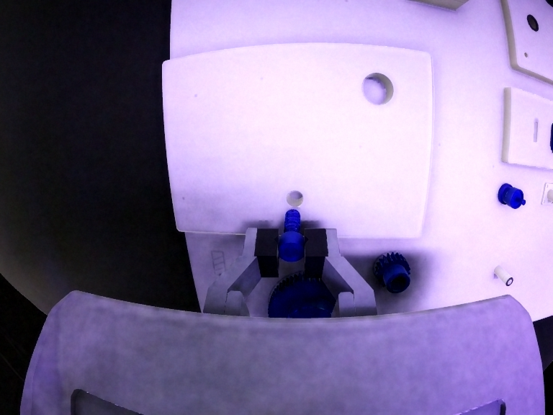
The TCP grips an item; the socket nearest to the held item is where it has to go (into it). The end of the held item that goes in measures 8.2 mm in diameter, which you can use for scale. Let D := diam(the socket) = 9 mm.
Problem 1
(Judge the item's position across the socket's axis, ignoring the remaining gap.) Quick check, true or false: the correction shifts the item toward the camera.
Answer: True

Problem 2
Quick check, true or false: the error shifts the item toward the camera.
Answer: False

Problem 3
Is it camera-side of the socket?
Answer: No.

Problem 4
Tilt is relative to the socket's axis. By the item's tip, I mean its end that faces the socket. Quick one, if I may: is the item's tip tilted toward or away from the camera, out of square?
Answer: Toward

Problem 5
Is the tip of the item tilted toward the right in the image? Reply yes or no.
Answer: no

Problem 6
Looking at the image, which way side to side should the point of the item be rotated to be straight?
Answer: Right
